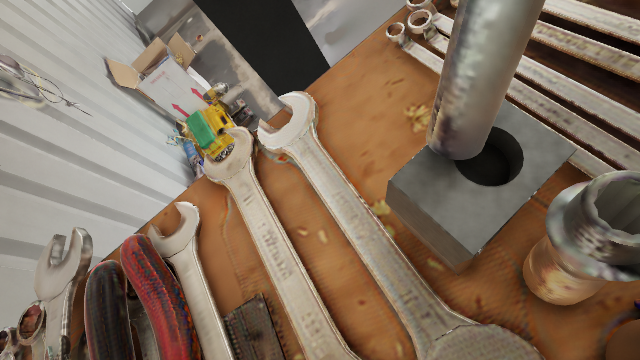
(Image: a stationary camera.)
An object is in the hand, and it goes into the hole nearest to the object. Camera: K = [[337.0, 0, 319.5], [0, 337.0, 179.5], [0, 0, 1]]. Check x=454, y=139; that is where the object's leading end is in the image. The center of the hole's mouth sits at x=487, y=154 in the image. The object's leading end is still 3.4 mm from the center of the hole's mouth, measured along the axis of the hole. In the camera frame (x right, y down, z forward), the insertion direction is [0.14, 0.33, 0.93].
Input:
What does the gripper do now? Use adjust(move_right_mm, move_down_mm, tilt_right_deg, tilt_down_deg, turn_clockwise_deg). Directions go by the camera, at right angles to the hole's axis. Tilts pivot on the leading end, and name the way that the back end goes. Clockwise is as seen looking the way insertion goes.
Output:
adjust(11.4, 5.3, -3, 18, 0)

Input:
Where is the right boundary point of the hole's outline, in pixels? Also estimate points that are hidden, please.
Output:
x=523, y=153

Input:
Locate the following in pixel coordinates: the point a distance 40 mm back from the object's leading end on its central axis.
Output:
x=490, y=31

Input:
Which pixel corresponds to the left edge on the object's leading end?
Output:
x=425, y=139

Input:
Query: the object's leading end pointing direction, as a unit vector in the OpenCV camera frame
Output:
[0.08, 0.61, 0.79]

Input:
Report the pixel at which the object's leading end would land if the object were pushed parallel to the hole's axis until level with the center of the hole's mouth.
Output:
x=452, y=143
